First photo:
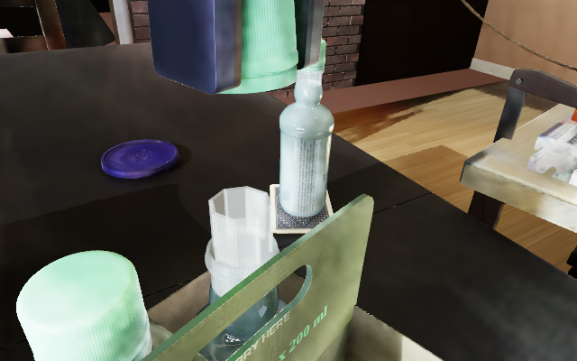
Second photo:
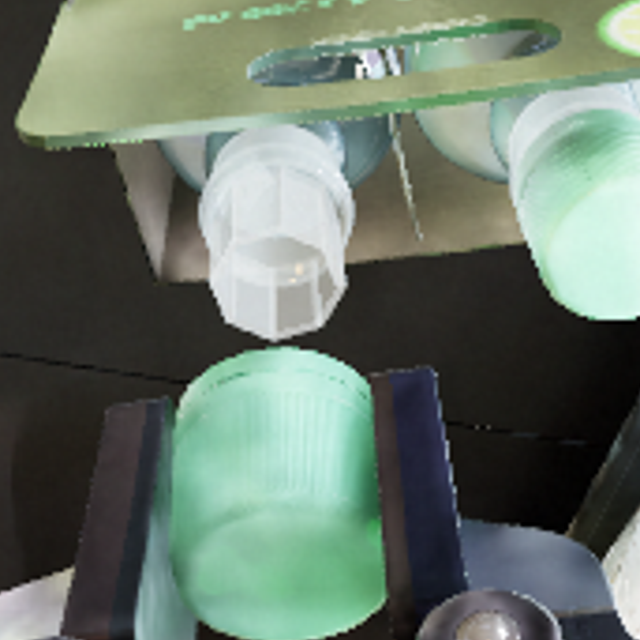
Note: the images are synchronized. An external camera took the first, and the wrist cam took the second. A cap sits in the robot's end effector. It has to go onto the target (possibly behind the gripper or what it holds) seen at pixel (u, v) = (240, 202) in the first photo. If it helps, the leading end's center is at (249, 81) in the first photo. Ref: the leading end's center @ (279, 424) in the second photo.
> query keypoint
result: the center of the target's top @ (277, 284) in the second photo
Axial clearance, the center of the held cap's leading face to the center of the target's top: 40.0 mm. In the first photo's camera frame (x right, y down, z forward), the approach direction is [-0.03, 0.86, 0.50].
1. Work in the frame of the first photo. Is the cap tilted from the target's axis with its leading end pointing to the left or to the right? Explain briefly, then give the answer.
Leading end at (249, 81)
10 mm back along its center line: (245, 41)
If it were straight, that would be at (248, 41)
The difference has a component of 3.2 px to the left
At about 4.09 px/mm, that's 3.2 / 4.09 = 0.8 mm
Its back end leans asin(0.8 / 10) = 5° that way, so its leading end points to the right
So: right

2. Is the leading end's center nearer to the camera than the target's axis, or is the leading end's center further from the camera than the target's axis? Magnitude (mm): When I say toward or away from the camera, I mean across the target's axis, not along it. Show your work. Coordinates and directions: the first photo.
The first photo: leading end at (249, 81), target at (240, 202)
The second photo: leading end at (279, 424), target at (277, 284)
Let g be the gap along the axis, d the offset away from the first photo's camera, and s the offset to the right in the first photo
s ≈ 3.5 mm
In the first photo it looks 31.0 mm out along the axis: 0.84 g + 0.55 d - 0.01 s = 31.0
In the second photo it looks -0.1 mm across the axis (right is positive): -0.6 d - 0.8 s = -0.1
Solving: g = 39.9 mm, d = -4.5 mm
So: nearer, 4.5 mm

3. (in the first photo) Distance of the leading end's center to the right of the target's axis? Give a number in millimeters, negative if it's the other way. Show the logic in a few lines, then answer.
Leading end at (249, 81), target at (240, 202)
Gap along the axis ≈ 40.0 mm
Pushed straight on, it lands at (251, 210)
Its miss has a component of 11.2 px to the right
Scale that way ≈ 3.23 px/mm
Offset = 11.2 / 3.23 = 3.5 mm
So: 3.5

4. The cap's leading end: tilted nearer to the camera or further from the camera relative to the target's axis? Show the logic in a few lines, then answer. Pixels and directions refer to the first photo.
If it were straight, the cap would be seen about 73° from end-on
It's seen about 78° from end-on
Its back end leans 78 - 73 = 5° further from the camera, so its leading end points nearer to the camera
So: nearer

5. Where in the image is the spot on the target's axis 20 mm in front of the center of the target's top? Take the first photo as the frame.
(238, 145)

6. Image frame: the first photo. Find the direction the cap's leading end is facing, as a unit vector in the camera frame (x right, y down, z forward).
[0.06, 0.89, 0.44]

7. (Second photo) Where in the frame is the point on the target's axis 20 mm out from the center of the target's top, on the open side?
(279, 363)

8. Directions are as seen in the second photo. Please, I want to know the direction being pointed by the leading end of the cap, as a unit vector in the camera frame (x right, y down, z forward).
[-0.03, -0.64, 0.77]

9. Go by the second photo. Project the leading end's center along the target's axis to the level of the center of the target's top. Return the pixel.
(276, 252)
